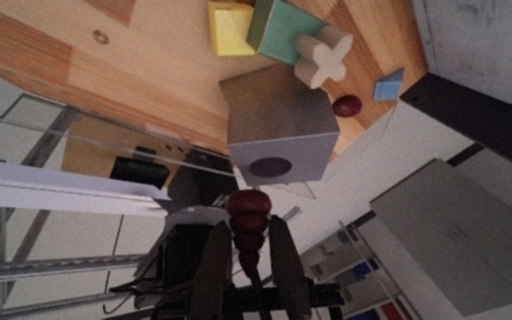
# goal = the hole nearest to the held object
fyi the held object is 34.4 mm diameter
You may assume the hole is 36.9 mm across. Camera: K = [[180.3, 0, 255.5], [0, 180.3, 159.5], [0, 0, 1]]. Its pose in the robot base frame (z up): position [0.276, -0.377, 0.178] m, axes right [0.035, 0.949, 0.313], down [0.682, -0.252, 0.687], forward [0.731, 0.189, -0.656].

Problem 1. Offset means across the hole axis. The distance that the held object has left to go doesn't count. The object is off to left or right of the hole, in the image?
Left
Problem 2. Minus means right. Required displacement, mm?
-18.6 mm
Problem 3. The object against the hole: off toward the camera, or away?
toward the camera
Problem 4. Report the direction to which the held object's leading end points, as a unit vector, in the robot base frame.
[-0.08, 0.28, -0.96]
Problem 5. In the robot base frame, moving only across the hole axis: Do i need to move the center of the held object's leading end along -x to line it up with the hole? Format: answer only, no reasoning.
no
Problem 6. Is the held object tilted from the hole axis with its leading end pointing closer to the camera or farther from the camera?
farther
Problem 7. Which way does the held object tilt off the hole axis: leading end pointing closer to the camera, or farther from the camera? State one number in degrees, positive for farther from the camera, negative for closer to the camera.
8
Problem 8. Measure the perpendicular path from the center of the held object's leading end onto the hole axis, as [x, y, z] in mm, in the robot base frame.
[2.8, 18.0, 4.7]
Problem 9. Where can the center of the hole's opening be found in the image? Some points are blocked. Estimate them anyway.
(270, 168)
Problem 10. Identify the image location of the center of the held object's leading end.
(248, 197)
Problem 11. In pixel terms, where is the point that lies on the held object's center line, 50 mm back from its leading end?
(249, 273)
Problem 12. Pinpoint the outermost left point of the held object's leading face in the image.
(229, 198)
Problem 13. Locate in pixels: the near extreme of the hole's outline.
(270, 157)
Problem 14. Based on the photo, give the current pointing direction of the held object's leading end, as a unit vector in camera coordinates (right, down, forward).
[-0.03, -0.78, 0.62]
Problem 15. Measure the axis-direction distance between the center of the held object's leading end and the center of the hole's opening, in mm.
25.6 mm
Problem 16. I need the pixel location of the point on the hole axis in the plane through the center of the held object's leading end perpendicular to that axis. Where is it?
(272, 197)
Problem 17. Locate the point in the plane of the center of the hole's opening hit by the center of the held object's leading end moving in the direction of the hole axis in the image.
(248, 167)
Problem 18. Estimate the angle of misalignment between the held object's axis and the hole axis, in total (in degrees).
8 degrees
